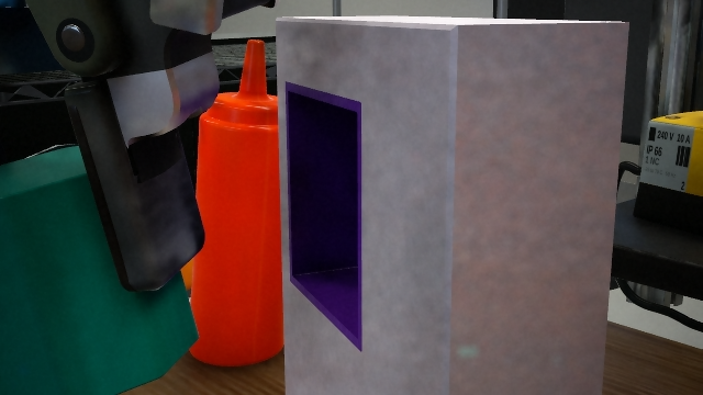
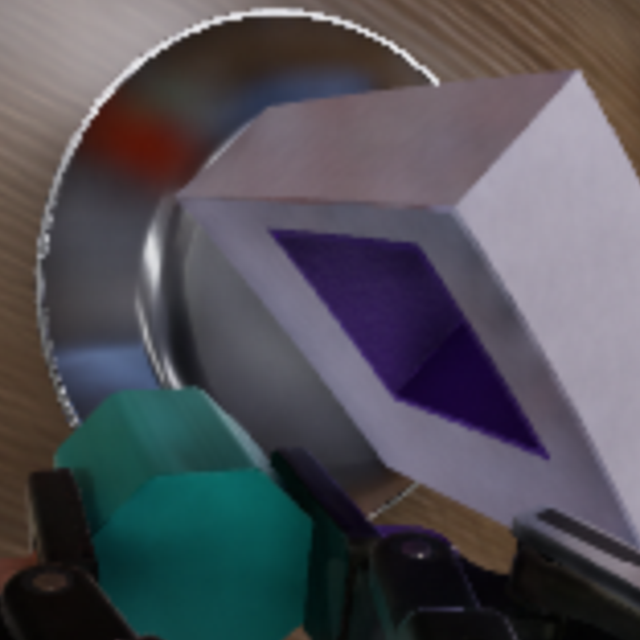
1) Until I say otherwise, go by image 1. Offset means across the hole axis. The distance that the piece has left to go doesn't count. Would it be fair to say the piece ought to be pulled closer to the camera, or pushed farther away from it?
pulled
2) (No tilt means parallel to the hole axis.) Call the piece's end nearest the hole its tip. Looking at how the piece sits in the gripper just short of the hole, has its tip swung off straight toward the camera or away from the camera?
Its tip has swung 2° away from the camera.
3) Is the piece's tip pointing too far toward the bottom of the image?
No
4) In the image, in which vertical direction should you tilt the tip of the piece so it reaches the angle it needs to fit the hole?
Down
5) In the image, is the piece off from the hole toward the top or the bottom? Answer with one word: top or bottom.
bottom
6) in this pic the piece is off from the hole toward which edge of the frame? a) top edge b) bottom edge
b
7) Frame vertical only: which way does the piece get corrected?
Toward the top
